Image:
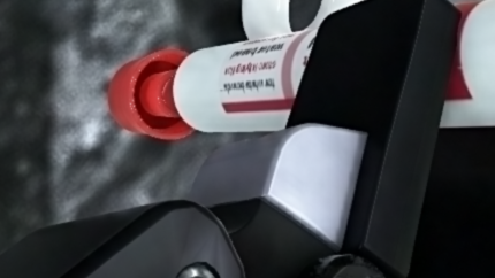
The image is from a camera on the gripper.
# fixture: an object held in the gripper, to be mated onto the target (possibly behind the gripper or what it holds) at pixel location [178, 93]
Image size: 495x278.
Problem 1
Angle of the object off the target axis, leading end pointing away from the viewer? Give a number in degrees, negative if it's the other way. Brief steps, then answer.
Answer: If it were straight, the object would be seen about 20° from end-on
It's seen about 29° from end-on
Its tail end leans 29 - 20 = 9° away from the viewer, so its leading end points toward the viewer
Answer: -9

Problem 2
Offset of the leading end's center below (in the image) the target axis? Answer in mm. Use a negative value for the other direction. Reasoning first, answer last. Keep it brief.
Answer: Leading end at (207, 89), target at (178, 93)
Gap along the axis ≈ 2.0 mm
Pushed straight on, it lands at (204, 90)
Its miss has a component of 1.3 px toward the top of the picture
Scale that way ≈ 4.93 px/mm
Offset = 1.3 / 4.93 = 0.3 mm
Answer: -0.3

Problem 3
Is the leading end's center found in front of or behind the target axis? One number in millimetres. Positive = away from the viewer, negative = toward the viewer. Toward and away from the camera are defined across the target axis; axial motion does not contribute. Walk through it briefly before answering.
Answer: Leading end at (207, 89), target at (178, 93)
Gap along the axis ≈ 2.0 mm
Pushed straight on, it lands at (204, 90)
Its miss has a component of 26.4 px away from the viewer
Scale that way ≈ 4.57 px/mm
Offset = 26.4 / 4.57 = 5.8 mm
Answer: 5.8

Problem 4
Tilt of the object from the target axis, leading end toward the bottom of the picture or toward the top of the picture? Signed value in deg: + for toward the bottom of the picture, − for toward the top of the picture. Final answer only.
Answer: 1
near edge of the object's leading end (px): (171, 92)
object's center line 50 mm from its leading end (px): (359, 75)
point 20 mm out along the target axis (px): (211, 91)
